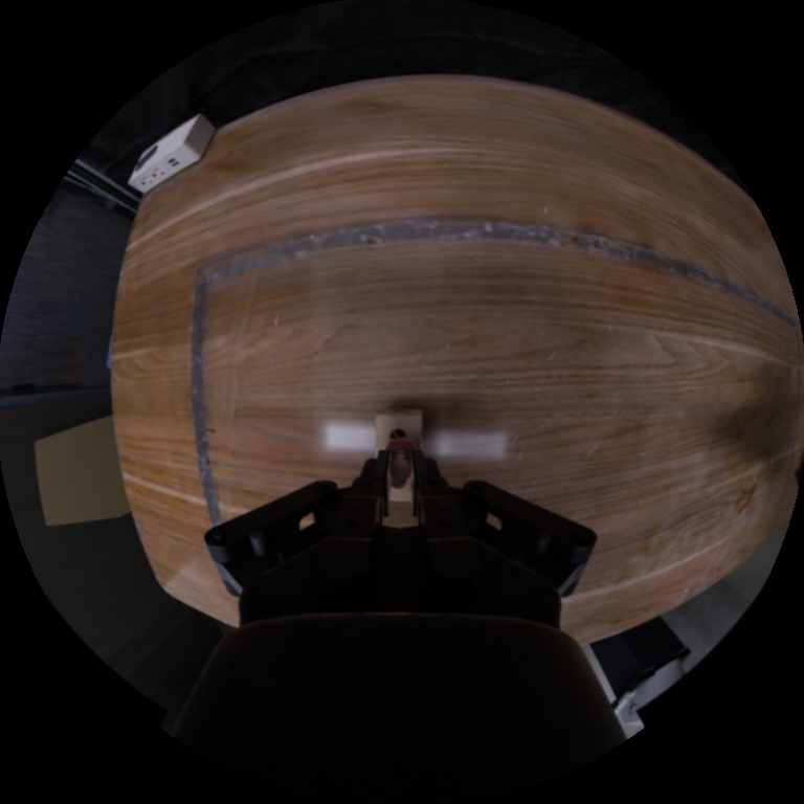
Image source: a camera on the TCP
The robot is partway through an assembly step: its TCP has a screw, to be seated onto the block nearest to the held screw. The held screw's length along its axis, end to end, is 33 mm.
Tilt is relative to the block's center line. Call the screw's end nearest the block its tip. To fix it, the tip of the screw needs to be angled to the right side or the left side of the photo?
It needs to be angled to the right side.
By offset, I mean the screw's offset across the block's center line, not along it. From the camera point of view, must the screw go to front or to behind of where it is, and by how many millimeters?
To behind, 4.4 mm
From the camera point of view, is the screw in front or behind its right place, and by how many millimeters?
In front, 4.4 mm
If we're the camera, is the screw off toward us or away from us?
toward us
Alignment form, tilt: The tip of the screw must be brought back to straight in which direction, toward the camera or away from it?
The tip must be brought back 4° toward the camera.
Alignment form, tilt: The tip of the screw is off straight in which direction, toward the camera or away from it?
The tip is off straight by 4° away from the camera.
